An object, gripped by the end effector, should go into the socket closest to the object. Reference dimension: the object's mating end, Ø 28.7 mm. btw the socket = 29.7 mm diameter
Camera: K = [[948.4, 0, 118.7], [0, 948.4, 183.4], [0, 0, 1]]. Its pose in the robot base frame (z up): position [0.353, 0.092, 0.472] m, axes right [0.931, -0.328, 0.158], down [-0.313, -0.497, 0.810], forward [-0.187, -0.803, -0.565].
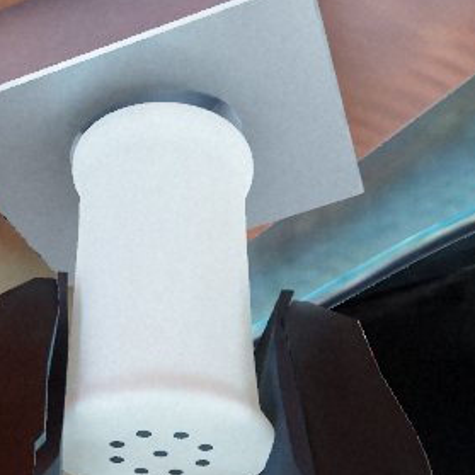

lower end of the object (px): (162, 162)
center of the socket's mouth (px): (156, 147)
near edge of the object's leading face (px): (150, 99)
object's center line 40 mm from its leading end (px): (160, 387)
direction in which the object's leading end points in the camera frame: [0.03, -0.77, 0.64]
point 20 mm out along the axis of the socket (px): (179, 246)
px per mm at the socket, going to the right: 5.9
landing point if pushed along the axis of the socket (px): (153, 125)
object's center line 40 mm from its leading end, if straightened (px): (216, 395)

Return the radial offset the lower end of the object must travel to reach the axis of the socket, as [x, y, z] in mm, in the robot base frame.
[-1.4, -6.1, 0.0]

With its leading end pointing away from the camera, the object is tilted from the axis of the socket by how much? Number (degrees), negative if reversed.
+6.9

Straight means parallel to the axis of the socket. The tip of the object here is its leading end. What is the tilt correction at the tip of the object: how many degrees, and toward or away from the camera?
6.9° toward the camera

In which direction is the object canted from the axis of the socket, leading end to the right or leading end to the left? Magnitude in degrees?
right, 10.0°

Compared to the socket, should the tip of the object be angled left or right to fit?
Left.

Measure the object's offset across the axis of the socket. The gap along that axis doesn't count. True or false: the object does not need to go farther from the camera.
False

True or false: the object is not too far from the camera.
True

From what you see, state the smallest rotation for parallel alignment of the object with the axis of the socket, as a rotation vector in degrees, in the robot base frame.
[8, 9, 0]

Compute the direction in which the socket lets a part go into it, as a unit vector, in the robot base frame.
[0.00, 0.00, -1.00]

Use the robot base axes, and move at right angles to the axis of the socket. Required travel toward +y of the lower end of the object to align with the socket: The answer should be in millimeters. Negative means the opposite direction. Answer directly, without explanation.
-6
